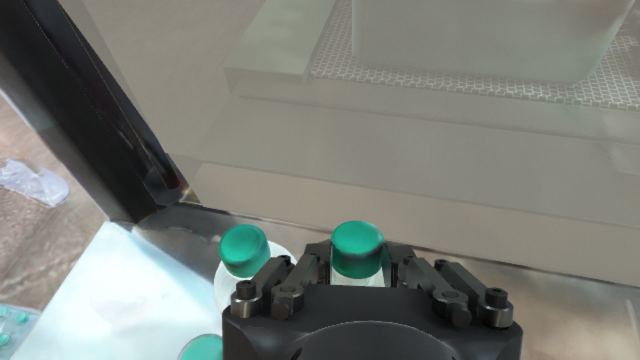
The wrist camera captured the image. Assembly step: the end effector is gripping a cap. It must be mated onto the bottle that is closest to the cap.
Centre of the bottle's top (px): (349, 259)
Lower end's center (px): (356, 258)
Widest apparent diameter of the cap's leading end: 53 px
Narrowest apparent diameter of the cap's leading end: 39 px
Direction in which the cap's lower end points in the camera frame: [0.01, 0.81, 0.58]
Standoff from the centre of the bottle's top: 6.1 mm
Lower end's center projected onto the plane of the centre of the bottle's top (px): (356, 263)
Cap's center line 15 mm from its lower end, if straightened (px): (356, 245)
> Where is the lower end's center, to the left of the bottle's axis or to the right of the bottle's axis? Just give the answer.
Right
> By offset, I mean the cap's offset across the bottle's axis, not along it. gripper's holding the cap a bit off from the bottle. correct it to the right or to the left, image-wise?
to the left
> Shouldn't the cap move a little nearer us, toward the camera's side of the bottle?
No
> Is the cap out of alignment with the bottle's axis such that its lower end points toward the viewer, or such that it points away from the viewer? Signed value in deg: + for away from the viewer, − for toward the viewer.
-15
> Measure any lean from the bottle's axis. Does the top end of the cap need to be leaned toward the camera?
Yes
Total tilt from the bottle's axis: 15°
